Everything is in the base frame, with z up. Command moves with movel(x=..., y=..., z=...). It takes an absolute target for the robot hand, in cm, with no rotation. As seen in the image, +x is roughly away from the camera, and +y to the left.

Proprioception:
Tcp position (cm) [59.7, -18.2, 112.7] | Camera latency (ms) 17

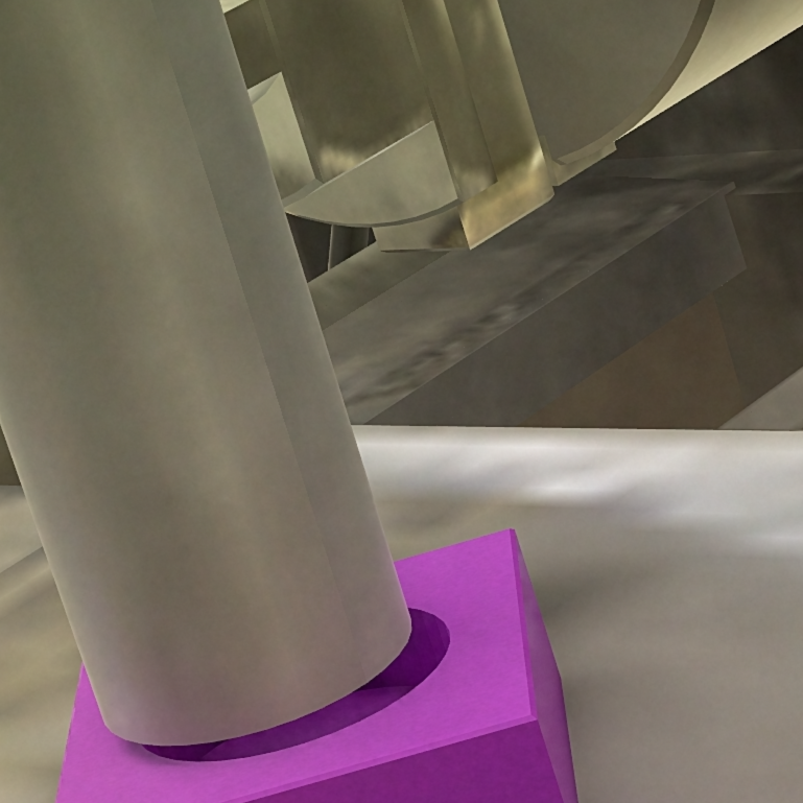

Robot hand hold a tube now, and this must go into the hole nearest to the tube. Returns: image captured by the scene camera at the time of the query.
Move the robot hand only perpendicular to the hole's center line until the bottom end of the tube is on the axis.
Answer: movel(x=59.6, y=-18.6, z=112.7)
